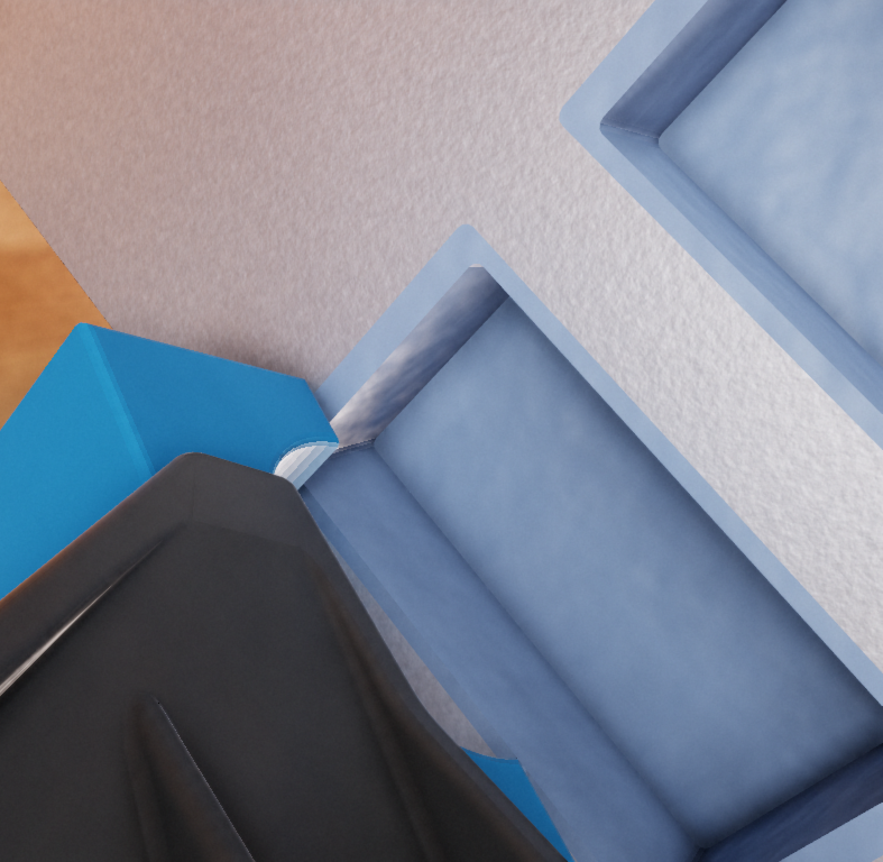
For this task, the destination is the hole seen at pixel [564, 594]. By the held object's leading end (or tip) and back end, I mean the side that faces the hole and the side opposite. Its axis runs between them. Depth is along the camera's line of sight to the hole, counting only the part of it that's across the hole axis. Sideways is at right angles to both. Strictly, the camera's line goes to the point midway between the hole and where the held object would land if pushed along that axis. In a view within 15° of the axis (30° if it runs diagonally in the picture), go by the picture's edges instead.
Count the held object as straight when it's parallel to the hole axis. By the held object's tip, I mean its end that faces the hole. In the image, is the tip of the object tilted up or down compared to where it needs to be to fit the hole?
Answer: down

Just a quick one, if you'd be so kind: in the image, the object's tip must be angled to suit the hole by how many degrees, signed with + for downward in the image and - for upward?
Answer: -18.8°

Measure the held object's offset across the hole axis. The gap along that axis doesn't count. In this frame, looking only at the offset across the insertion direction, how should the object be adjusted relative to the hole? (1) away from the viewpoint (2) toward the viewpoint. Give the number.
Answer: 2
